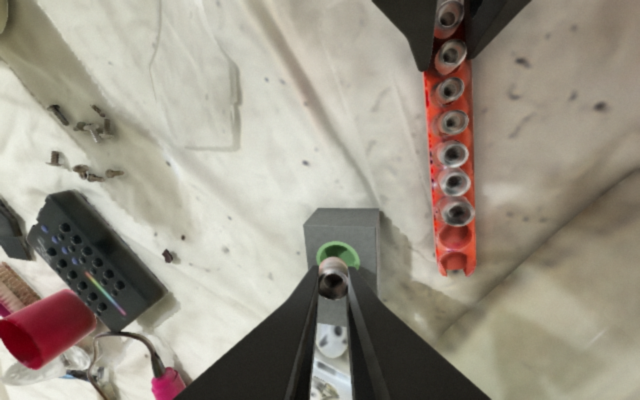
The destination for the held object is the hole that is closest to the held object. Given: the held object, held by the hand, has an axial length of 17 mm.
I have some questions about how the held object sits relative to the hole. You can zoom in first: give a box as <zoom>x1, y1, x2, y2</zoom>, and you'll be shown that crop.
<zoom>280, 220, 380, 320</zoom>
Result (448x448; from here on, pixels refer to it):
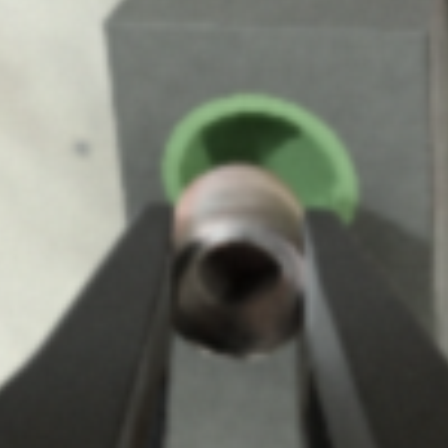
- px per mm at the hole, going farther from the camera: 7.5

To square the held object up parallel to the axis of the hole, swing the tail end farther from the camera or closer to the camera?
farther
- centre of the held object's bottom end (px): [238, 227]
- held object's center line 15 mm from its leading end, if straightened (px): [202, 315]

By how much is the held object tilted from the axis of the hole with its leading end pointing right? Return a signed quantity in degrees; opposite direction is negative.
-8

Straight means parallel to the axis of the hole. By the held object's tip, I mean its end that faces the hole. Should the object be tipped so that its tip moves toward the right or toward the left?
Its tip should move toward the right.
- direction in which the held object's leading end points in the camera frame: [0.04, -0.07, 1.00]
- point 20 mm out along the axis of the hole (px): [214, 287]
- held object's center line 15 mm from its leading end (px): [240, 284]
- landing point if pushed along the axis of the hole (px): [258, 180]
